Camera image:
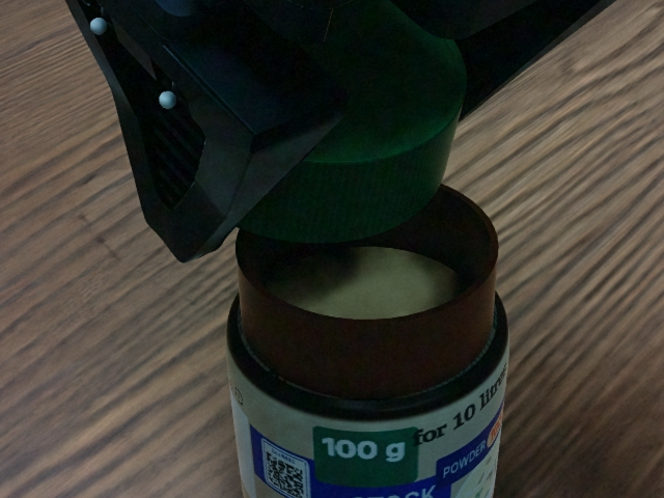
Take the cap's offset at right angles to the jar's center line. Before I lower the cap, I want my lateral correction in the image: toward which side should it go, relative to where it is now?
The right.
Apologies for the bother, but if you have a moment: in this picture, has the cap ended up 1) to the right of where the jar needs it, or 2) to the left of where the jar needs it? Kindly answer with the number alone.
2
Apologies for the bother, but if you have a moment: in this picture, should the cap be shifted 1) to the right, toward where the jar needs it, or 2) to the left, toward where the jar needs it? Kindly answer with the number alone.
1
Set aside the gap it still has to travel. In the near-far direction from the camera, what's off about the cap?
It's too far from the camera.
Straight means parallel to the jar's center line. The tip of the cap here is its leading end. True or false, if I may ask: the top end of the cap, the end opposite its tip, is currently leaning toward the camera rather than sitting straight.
True
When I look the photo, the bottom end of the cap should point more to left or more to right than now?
right
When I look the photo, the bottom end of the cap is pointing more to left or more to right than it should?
left
